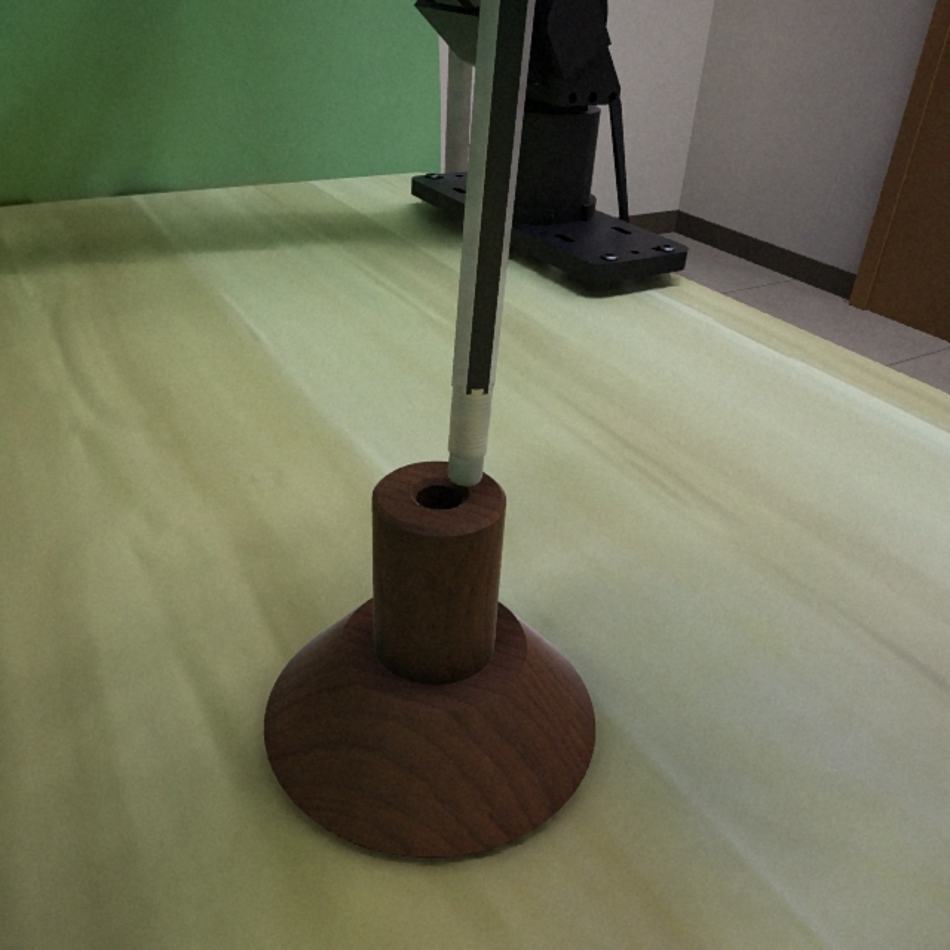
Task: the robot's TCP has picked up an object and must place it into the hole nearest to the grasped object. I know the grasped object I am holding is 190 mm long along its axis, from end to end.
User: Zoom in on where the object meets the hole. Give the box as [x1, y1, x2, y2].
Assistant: [370, 330, 620, 580]
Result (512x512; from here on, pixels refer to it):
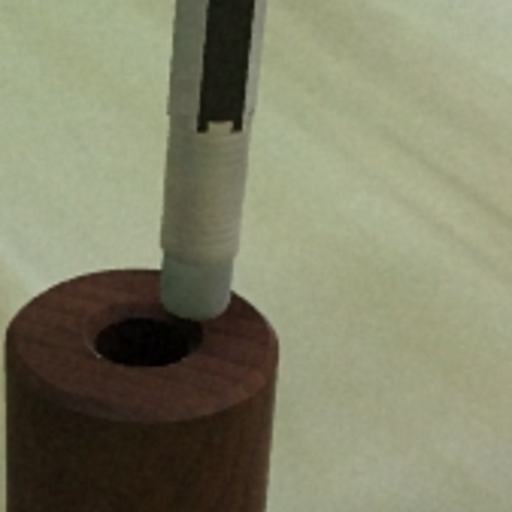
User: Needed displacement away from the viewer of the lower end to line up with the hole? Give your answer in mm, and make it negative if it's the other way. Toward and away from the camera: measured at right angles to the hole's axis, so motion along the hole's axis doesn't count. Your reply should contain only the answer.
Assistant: -1.1
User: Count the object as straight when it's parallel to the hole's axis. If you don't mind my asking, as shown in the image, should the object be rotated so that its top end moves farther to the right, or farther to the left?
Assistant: Its top end should move 2° farther to the left.
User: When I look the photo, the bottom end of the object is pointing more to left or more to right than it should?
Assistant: left
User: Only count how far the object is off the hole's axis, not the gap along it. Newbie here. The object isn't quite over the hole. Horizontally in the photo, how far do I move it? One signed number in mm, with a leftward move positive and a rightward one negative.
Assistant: +4.7 mm
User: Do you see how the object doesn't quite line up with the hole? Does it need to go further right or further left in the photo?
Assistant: It needs to go further left.
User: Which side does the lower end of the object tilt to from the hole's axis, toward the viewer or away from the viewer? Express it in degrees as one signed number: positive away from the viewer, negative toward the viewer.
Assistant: 0
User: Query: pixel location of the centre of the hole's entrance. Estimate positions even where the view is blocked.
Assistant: (143, 333)
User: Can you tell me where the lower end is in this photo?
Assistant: (194, 305)
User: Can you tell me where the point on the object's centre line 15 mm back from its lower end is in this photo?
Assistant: (206, 164)
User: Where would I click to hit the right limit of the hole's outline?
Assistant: (197, 335)
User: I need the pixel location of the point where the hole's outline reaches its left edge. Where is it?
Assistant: (88, 330)
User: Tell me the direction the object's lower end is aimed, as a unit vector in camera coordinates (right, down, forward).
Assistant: [-0.08, 0.85, 0.53]
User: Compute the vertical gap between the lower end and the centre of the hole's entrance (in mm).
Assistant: 2.7 mm
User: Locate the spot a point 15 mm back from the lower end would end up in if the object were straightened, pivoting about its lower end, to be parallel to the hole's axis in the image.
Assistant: (201, 163)
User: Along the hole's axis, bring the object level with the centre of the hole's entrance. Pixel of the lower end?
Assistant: (192, 329)
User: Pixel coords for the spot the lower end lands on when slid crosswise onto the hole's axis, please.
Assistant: (143, 309)
